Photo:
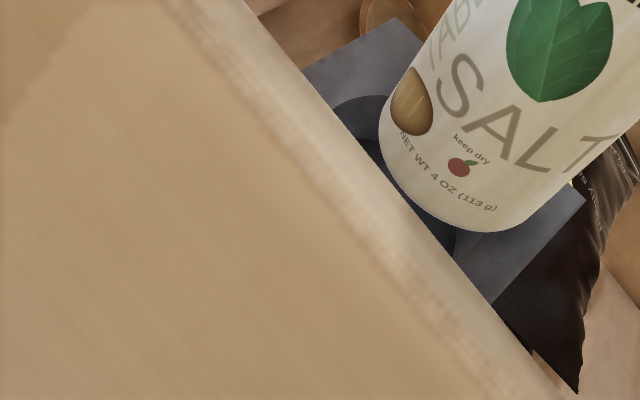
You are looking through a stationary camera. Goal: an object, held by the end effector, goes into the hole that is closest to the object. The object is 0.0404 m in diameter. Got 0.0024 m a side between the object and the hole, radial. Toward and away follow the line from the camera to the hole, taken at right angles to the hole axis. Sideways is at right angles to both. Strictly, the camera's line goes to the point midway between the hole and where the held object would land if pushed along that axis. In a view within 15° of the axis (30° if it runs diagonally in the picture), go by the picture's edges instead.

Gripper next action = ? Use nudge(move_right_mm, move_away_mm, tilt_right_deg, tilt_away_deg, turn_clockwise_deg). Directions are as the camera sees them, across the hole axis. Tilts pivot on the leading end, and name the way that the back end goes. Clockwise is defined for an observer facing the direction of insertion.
nudge(-6.8, -5.4, 0, -1, 0)
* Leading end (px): (457,157)
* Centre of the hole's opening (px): (405,173)
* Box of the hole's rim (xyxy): [312, 95, 492, 261]
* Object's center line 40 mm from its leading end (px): (565,31)
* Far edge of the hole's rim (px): (448,122)
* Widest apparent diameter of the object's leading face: 179 px
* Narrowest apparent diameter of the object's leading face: 123 px
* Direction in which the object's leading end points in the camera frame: [-0.33, 0.52, 0.79]
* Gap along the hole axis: 9 mm
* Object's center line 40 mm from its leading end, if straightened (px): (564,33)
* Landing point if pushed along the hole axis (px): (438,178)
